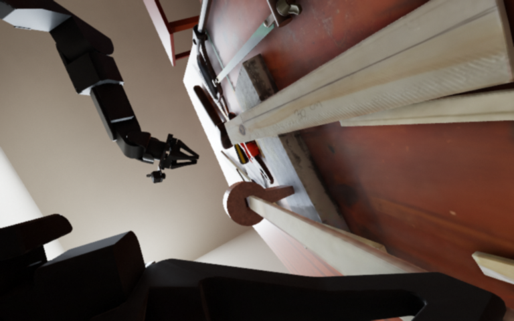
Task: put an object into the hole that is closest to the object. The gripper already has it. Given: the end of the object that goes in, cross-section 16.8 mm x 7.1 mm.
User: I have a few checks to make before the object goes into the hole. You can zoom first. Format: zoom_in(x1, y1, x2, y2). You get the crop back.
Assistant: zoom_in(190, 150, 290, 250)
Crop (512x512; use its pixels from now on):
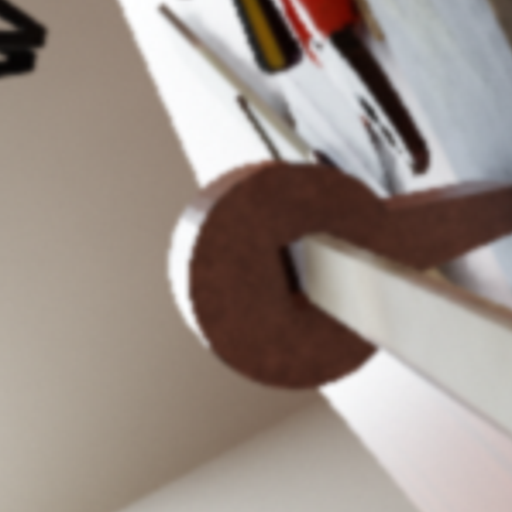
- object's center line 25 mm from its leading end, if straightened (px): (341, 276)
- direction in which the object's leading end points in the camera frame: [-0.22, 0.06, 0.97]
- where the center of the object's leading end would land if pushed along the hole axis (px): (300, 259)
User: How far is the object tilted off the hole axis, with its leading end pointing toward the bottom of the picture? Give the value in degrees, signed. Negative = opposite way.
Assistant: -1
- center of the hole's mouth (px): (301, 275)
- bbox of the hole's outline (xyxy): [279, 240, 323, 310]
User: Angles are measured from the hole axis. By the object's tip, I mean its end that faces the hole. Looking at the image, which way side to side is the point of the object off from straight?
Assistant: Right
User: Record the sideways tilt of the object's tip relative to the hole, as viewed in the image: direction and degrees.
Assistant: Right, 2°
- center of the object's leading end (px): (316, 266)
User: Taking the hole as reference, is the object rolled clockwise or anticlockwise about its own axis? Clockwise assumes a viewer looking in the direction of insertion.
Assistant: clockwise
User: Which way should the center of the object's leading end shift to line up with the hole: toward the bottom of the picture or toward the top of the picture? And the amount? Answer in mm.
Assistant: 4 mm down
